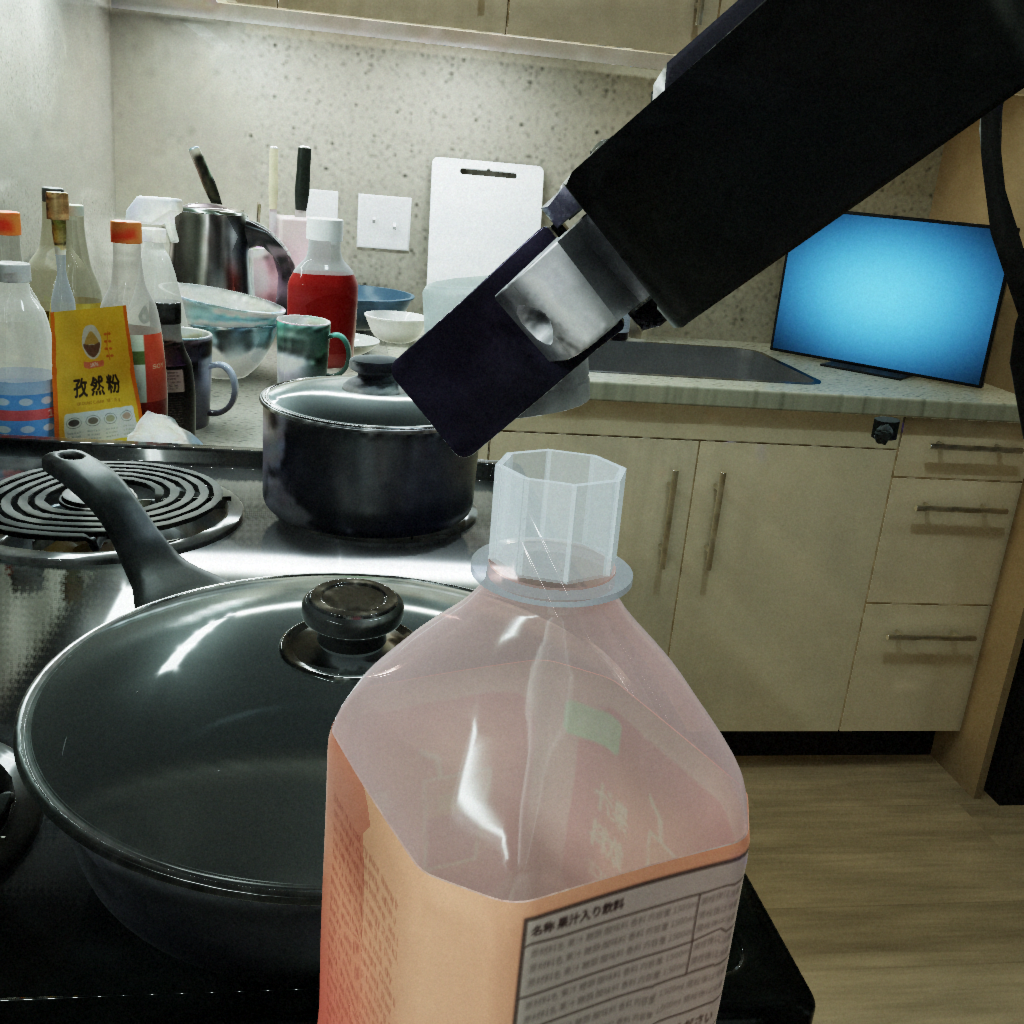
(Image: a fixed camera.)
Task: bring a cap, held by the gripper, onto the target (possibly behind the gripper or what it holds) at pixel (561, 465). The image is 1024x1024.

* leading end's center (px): (509, 402)
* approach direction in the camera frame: [-0.09, 0.95, 0.31]
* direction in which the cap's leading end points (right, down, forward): [0.04, 0.95, 0.31]
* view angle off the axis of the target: 74 deg
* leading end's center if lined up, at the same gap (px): (567, 407)
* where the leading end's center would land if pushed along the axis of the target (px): (504, 461)
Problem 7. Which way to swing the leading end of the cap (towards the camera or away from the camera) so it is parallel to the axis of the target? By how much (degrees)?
0 deg
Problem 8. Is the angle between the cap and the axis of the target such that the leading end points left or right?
right
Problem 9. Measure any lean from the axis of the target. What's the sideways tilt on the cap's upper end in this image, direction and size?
Left, 7°
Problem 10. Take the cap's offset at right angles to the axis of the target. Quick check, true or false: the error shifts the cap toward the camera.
True
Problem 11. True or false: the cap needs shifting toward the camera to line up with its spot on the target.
False
